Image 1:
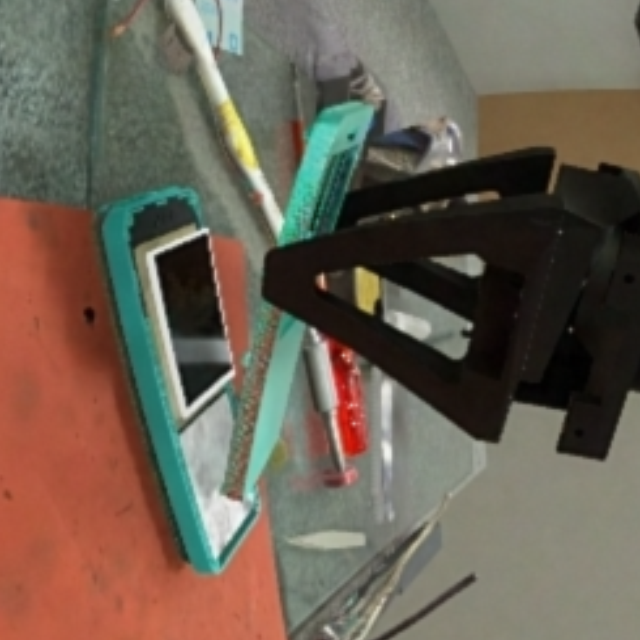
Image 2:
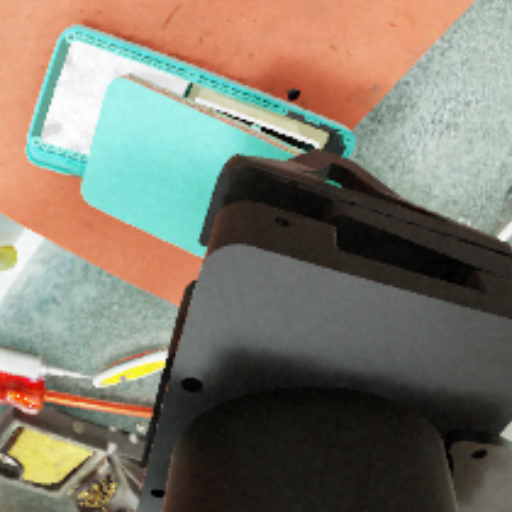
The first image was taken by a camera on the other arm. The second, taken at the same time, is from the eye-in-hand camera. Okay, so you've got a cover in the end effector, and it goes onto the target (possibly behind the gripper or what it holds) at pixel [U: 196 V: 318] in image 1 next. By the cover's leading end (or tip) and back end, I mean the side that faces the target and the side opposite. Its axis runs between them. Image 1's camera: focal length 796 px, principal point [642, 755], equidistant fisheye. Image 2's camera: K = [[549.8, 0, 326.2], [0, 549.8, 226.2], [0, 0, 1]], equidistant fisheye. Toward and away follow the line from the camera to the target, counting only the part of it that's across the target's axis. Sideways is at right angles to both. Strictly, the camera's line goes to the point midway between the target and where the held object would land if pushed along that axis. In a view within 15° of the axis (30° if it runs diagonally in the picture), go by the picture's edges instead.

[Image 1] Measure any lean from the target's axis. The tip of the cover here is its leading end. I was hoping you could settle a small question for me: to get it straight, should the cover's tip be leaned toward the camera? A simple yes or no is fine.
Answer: No
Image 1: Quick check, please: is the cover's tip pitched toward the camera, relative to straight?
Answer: Yes
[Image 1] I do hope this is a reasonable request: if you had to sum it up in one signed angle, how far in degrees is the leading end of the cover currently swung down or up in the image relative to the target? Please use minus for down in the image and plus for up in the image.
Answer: +23°
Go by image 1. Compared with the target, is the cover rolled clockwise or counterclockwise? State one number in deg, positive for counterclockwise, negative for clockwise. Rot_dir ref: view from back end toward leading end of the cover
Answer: 4
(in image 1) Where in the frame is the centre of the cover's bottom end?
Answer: [271, 303]
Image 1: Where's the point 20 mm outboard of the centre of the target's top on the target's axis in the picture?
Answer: [252, 307]
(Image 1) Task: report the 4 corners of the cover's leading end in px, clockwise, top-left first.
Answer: [302, 128], [344, 112], [257, 430], [216, 503]
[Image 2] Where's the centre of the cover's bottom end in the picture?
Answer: [255, 198]
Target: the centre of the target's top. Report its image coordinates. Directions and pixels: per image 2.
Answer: [239, 166]
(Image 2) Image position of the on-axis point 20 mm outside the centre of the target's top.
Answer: [249, 191]
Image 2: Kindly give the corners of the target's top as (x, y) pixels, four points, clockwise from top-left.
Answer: [195, 97], [321, 144], [277, 226], [156, 191]
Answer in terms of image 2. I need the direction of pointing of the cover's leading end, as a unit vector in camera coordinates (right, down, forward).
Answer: [0.10, -0.46, 0.88]
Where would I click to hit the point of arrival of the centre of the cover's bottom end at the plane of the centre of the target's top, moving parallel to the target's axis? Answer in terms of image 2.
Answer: [240, 165]
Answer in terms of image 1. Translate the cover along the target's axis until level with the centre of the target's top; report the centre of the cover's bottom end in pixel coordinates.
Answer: [195, 318]
